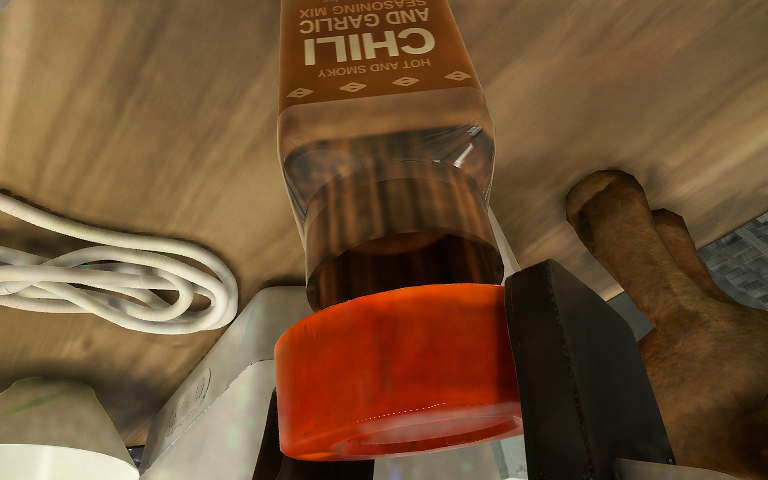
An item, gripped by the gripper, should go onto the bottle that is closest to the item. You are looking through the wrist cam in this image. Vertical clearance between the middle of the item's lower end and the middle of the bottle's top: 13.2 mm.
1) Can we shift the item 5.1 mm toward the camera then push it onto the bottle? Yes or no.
No. That move goes the wrong way. Tilt the item's tail end 8.7° toward the camera, pivoting on its leading end. Move the item 5.1 mm away from the camera. Then guide it straight on.
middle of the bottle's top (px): [405, 289]
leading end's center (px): [412, 340]
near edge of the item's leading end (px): [403, 286]
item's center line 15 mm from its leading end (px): [427, 436]
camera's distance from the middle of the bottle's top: 9.5 cm
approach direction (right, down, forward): [-0.11, -0.78, 0.62]
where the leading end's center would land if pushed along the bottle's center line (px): [402, 274]
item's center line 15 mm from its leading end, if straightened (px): [427, 432]
